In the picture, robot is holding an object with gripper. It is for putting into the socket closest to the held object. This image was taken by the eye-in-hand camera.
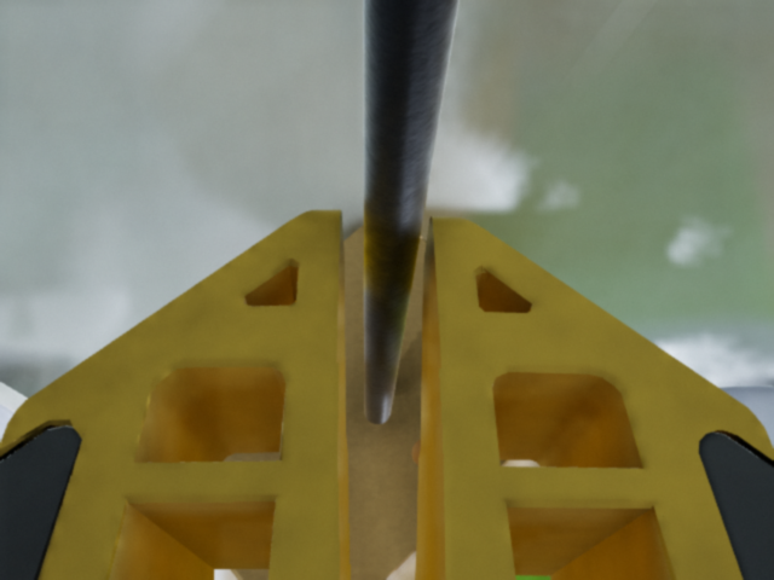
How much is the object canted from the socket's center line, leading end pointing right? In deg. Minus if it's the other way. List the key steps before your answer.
Leading end at (377, 413)
50 mm back along its center line: (387, 289)
If it were straight, that would be at (321, 278)
The difference has a component of 57.9 px right
At about 8.8 px/mm, that's 57.9 / 8.8 = 6.6 mm
Its rear end leans asin(6.6 / 50) = 8° that way, so its leading end points left
Answer: -8
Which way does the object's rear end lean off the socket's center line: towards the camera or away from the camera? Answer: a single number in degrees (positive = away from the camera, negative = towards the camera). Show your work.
Leading end at (377, 413)
50 mm back along its center line: (387, 289)
If it were straight, that would be at (321, 278)
The difference has a component of 29.5 px towards the camera
At about 7.8 px/mm, that's 29.5 / 7.8 = 3.8 mm
Its rear end leans asin(3.8 / 50) = 4° that way, so its leading end points away from the camera
Answer: -4
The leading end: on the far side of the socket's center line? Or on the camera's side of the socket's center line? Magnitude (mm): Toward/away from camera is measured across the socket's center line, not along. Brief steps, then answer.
Leading end at (377, 413), socket at (428, 452)
Gap along the axis ≈ 2.3 mm
Pushed straight in, it lands at (379, 417)
Its miss has a component of 50.1 px away from the camera
Scale that way ≈ 5.85 px/mm
Offset = 50.1 / 5.85 = 8.6 mm
Answer: 8.6 mm to the far side
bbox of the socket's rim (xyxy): [411, 436, 445, 469]
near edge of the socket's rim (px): (434, 468)
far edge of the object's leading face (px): (373, 400)
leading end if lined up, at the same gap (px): (427, 449)
